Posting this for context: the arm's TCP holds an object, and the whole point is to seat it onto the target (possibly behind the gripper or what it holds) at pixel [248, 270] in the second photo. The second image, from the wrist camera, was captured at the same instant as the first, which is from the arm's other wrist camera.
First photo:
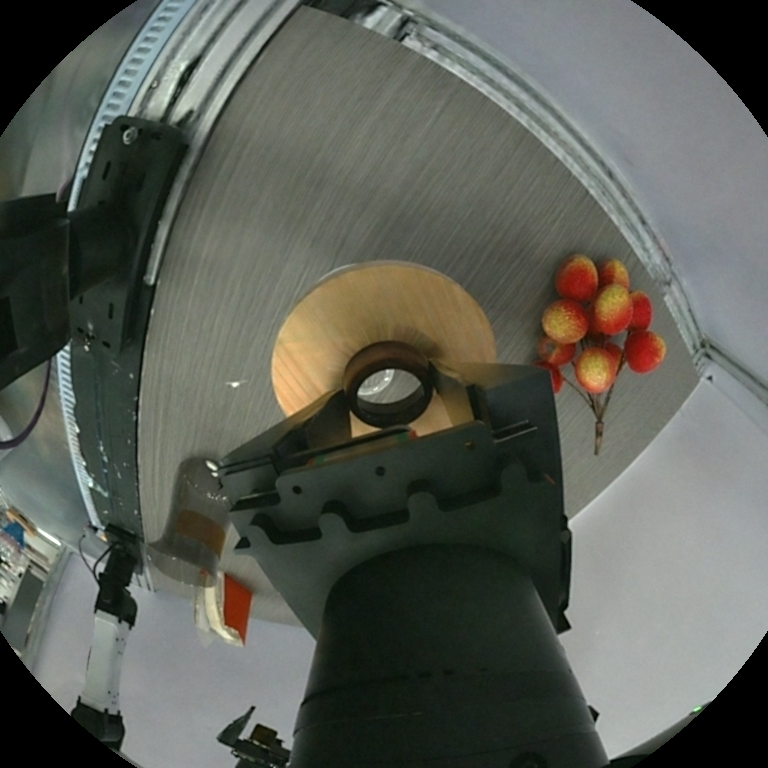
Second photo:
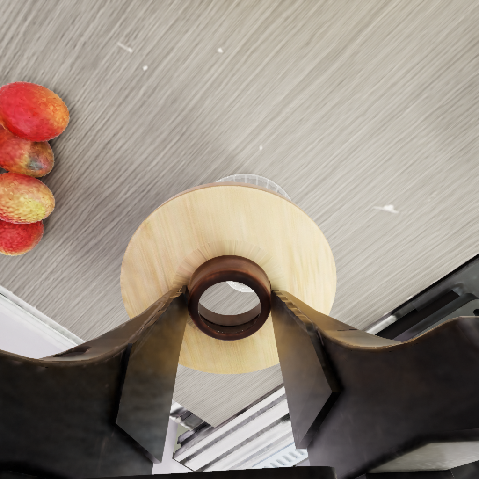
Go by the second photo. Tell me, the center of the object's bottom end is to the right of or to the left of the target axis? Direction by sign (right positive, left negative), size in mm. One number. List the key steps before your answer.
Leading end at (229, 282), target at (248, 270)
Gap along the axis ≈ 8.7 mm
Pushed straight on, it lands at (230, 275)
Its miss has a component of 19.0 px left
Scale that way ≈ 1.58 px/mm
Offset = 19.0 / 1.58 = 12.0 mm
Answer: -12.0

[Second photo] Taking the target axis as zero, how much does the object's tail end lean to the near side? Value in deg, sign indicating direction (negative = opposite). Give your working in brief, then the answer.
If it were straight, the object would be seen about 31° from end-on
It's seen about 30° from end-on
Its tail end leans 31 - 30 = 1° to the near side, so its leading end points to the far side
Answer: 1

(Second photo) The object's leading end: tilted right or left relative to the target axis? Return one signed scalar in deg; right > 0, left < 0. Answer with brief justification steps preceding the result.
Leading end at (229, 282)
20 mm back along its center line: (229, 301)
If it were straight, that would be at (229, 301)
The difference has a component of 0.3 px right
At about 1.87 px/mm, that's 0.3 / 1.87 = 0.2 mm
Its tail end leans asin(0.2 / 20) = 1° that way, so its leading end points left
Answer: -1

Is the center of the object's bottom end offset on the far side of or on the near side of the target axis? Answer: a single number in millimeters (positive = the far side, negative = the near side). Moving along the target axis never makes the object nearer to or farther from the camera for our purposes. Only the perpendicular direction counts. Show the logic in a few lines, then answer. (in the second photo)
The second photo: leading end at (229, 282), target at (248, 270)
The first photo: leading end at (385, 368), target at (365, 371)
Let g be the gap along the axis, d the offset away from the second photo's camera, and s the offset to the right in the second photo
s ≈ -12.0 mm
In the second photo it looks 5.8 mm out along the axis: 0.48 g + 0.87 d + 0.06 s = 5.8
In the first photo it looks -0.5 mm out along the axis: 0.5 g - 0.83 d + 0.23 s = -0.5
Solving: g = 8.9 mm, d = 2.6 mm
Answer: 2.6

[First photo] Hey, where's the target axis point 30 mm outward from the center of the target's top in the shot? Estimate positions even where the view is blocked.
(368, 401)

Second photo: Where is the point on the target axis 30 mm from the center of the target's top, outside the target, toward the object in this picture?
(251, 298)

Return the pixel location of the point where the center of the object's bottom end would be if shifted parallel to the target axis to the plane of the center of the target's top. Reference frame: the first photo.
(383, 361)
